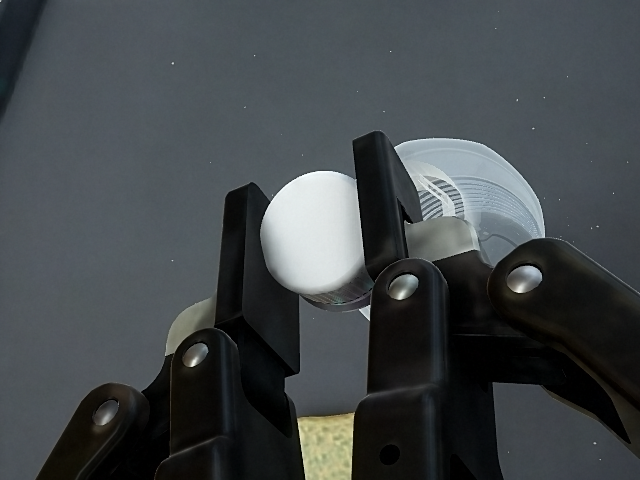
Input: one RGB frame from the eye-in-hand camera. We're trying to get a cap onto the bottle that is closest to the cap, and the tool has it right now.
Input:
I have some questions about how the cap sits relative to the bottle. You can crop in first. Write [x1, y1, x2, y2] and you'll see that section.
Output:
[240, 160, 500, 420]
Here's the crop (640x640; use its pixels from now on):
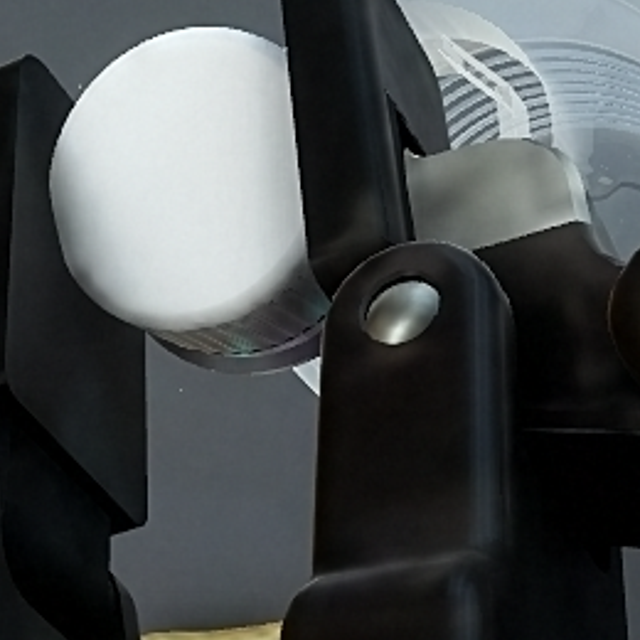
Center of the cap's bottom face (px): [258, 221]
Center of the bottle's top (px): [409, 141]
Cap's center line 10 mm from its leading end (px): [214, 193]
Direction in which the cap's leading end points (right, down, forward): [0.39, 0.25, 0.89]
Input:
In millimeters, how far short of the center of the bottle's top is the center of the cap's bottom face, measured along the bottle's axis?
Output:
Unclear when looking along the axis: roughly 10 to 29 mm. A side view would help.
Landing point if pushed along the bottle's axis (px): [307, 242]
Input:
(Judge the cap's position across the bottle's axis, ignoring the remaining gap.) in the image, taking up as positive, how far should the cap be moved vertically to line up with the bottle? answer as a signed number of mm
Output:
+9.4 mm
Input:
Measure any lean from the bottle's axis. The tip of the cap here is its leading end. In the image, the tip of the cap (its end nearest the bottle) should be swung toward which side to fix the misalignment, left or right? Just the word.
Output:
left
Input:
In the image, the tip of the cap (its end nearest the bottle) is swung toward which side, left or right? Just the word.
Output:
right
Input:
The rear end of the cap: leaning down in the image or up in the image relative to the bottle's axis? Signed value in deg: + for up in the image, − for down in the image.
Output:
7.4
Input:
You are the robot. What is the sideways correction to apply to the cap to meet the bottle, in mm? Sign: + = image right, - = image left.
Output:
+10.2 mm
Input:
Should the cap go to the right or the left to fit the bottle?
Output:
It should go to the right.
